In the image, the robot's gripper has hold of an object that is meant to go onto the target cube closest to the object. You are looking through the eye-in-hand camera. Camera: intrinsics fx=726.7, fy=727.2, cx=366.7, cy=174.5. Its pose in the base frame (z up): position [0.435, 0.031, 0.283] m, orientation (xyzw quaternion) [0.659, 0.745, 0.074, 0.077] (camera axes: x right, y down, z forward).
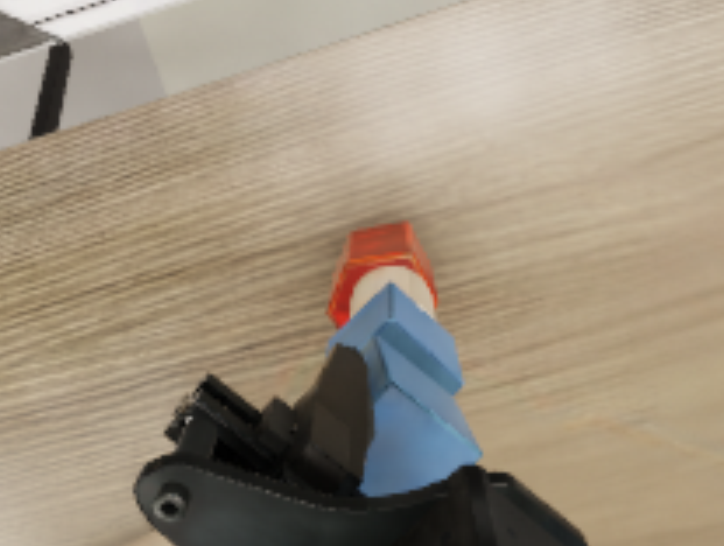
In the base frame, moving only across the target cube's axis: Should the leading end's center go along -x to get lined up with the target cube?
Yes

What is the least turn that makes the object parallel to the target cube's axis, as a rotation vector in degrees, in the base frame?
[7, 4, 0]

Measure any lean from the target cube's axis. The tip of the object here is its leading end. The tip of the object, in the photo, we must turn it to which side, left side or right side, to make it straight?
right

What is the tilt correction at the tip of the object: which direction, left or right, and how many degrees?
Right, 7.9°

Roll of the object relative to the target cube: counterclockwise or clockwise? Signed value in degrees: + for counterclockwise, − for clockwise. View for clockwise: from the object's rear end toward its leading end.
1.5

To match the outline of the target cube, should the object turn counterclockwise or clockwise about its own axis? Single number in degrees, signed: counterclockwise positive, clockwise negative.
-1.5

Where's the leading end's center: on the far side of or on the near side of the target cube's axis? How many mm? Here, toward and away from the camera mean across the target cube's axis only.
Far side, 3 mm

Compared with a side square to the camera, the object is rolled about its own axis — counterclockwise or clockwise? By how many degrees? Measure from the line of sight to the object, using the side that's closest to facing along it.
Counterclockwise, 32.9 deg

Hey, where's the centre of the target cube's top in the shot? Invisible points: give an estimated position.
(392, 387)

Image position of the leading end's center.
(378, 407)

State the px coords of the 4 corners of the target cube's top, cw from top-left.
(317, 389), (391, 317), (467, 385), (392, 454)

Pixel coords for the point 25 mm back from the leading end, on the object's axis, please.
(393, 457)

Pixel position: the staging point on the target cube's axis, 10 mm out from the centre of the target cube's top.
(392, 406)

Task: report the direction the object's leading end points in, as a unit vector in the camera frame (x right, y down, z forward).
[-0.12, -0.16, 0.98]

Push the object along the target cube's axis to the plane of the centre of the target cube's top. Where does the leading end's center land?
(378, 396)
